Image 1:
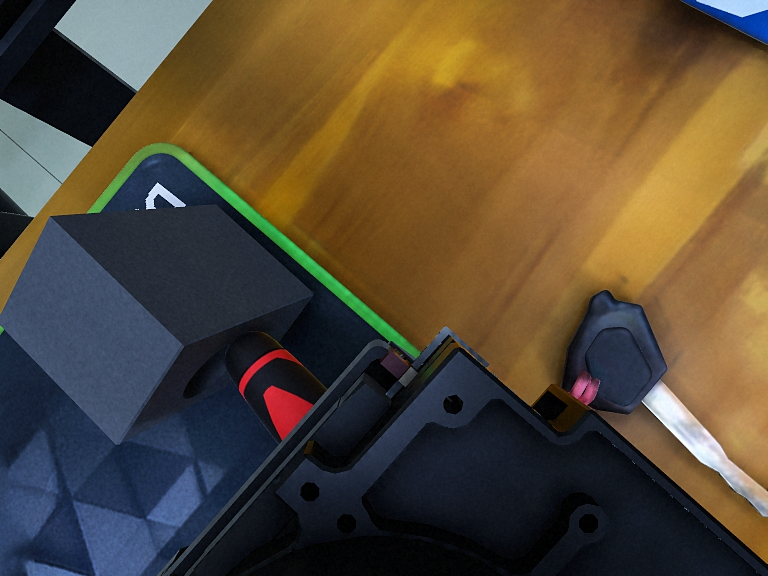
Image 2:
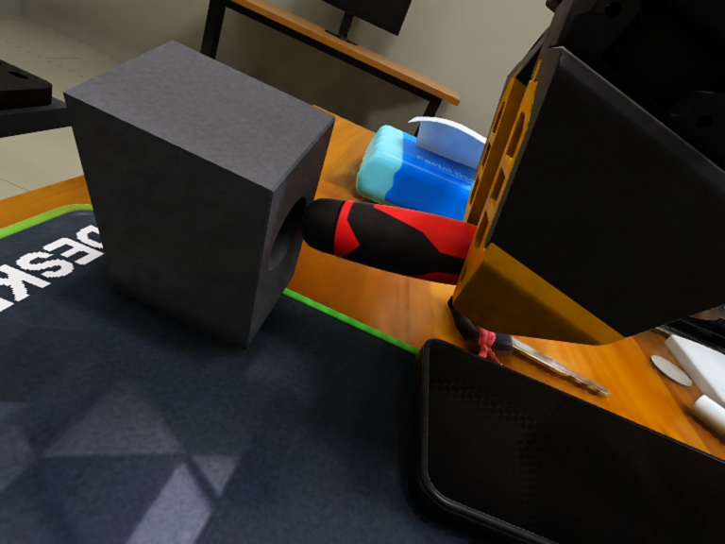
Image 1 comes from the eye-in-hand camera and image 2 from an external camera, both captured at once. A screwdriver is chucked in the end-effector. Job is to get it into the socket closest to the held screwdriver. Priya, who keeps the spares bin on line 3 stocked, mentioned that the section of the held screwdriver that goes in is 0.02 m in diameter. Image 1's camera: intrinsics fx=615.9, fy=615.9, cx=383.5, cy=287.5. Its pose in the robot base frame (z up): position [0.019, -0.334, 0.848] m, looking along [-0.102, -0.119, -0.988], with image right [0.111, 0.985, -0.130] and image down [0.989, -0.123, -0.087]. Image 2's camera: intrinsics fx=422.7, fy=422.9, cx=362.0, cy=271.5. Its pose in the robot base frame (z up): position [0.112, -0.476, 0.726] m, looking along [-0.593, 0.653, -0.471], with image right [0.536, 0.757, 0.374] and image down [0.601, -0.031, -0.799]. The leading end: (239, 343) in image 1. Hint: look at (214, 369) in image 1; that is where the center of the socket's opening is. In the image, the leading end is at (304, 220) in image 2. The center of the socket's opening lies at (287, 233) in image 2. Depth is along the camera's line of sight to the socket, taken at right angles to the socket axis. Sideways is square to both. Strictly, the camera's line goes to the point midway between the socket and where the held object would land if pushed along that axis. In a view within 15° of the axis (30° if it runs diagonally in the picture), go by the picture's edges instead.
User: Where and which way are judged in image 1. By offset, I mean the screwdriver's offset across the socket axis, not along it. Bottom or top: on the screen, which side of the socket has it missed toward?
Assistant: top
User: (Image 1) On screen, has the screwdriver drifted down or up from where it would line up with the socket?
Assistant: Up
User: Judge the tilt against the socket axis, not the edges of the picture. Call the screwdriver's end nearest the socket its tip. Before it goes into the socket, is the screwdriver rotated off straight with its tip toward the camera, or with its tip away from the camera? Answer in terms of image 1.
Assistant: It's rotated with its tip away from the camera.
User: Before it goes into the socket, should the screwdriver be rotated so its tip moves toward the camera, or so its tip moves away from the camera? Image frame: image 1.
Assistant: It should be rotated so its tip moves toward the camera.
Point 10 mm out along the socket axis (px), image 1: (237, 391)
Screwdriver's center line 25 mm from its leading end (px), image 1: (289, 401)
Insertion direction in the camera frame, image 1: [-0.74, -0.65, 0.16]
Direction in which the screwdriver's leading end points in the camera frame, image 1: [-0.67, -0.63, 0.39]
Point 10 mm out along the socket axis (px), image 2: (318, 248)
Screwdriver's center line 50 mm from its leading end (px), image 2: (459, 254)
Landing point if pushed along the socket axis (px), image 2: (301, 219)
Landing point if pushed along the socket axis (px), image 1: (237, 341)
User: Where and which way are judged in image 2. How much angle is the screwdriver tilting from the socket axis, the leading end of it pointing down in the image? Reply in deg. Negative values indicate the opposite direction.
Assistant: 12
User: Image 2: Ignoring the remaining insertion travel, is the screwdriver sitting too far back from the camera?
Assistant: Yes.
